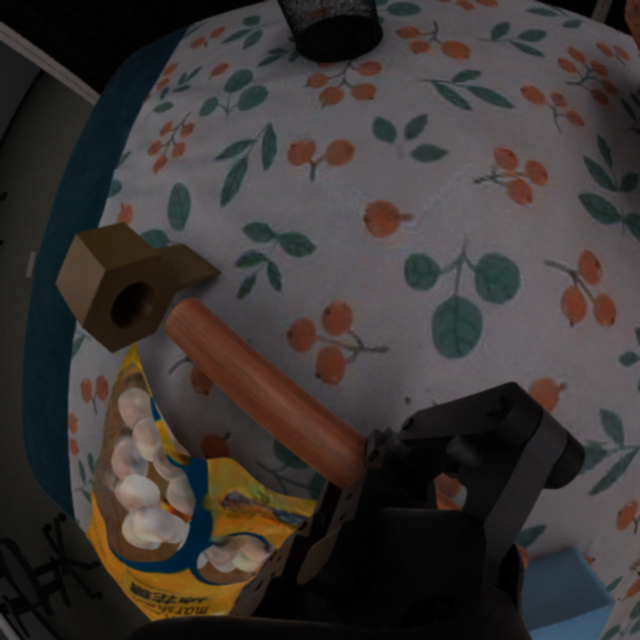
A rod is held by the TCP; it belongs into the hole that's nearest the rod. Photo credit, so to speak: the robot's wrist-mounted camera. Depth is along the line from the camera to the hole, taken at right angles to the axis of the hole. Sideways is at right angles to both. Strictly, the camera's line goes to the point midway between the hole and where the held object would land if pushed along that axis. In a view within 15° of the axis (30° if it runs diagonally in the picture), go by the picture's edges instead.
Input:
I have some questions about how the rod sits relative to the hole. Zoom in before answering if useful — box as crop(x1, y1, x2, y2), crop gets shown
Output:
crop(50, 230, 300, 480)
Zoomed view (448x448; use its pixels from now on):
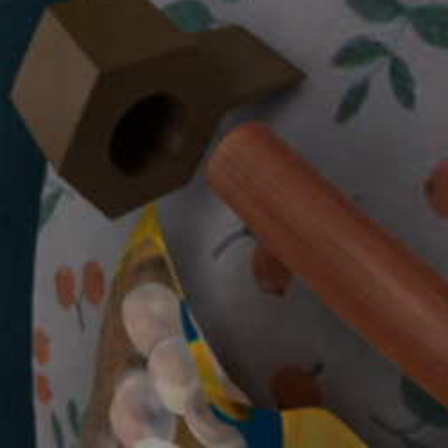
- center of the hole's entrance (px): (149, 136)
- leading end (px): (237, 154)
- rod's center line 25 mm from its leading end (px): (293, 206)
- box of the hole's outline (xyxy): [109, 93, 187, 176]
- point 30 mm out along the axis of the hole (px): (199, 189)
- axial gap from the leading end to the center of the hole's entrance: 30.3 mm
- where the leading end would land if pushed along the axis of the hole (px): (184, 103)
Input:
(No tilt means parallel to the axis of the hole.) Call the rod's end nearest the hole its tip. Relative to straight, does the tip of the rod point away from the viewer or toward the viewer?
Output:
toward
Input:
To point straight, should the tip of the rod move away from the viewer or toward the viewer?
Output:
away
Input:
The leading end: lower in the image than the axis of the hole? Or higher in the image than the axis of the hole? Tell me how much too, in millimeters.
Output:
15.8 mm higher
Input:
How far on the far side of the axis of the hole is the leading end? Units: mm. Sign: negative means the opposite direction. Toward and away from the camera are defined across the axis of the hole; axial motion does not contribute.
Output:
1.6
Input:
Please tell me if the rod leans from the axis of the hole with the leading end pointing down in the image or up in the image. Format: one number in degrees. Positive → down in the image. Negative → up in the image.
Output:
-1
